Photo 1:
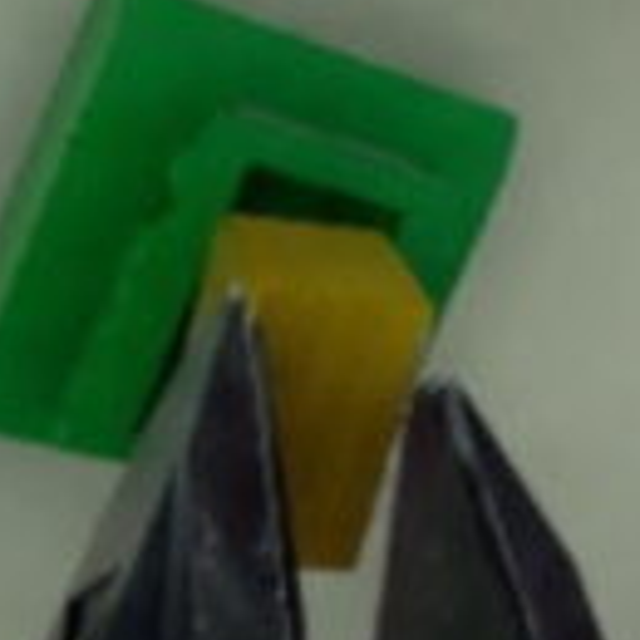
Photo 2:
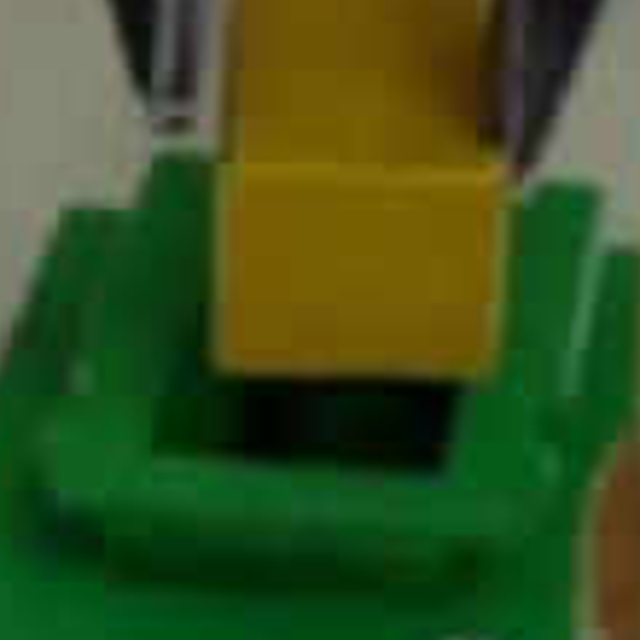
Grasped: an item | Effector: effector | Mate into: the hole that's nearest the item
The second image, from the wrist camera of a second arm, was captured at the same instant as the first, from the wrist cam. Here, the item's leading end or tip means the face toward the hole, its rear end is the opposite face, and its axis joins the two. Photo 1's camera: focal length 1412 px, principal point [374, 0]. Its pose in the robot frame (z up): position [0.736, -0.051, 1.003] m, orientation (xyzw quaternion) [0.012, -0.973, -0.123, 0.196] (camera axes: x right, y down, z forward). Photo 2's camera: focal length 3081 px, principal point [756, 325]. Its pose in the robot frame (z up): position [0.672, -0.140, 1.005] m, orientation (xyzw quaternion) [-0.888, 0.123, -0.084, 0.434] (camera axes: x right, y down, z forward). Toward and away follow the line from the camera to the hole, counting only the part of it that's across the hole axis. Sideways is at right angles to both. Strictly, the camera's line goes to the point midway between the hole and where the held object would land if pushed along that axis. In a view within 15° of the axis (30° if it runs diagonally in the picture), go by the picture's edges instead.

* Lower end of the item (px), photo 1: [269, 349]
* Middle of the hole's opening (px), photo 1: [272, 319]
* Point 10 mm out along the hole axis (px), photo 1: [308, 371]
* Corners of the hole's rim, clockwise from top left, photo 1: [247, 159], [410, 210], [296, 468], [129, 433]
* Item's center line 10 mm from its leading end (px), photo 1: [296, 410]
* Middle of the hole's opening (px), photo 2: [333, 321]
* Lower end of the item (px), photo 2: [352, 259]
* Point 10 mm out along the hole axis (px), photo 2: [327, 187]
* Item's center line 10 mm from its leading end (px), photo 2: [360, 118]
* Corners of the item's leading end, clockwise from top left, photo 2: [224, 144], [475, 154], [494, 387], [213, 379]
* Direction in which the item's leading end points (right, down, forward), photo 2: [-0.12, 0.82, 0.55]
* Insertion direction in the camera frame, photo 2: [-0.04, 0.79, 0.61]
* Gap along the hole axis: 3.8 mm
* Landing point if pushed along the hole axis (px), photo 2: [354, 309]
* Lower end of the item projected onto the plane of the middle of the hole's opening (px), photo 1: [257, 330]
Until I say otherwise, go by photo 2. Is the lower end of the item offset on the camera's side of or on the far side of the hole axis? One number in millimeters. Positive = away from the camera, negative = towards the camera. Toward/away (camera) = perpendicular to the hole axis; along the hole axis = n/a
1.2
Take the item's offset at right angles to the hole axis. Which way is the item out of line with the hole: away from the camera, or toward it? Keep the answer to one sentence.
It is out of line away from the camera.
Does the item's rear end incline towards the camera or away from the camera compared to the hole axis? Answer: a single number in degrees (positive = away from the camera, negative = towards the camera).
3.1
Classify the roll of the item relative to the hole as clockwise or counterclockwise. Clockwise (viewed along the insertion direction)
Counterclockwise
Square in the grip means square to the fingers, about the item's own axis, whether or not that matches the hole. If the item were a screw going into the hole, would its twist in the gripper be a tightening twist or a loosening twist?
It would be a loosening twist of 7.8 degrees.
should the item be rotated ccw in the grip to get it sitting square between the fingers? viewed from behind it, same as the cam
no
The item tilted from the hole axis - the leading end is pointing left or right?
Left
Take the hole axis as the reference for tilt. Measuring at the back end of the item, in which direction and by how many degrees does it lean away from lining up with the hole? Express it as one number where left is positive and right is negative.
-4.7°
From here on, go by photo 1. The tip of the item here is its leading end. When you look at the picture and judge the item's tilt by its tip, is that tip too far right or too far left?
The tip is too far right.
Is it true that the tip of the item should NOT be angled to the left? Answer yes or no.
no
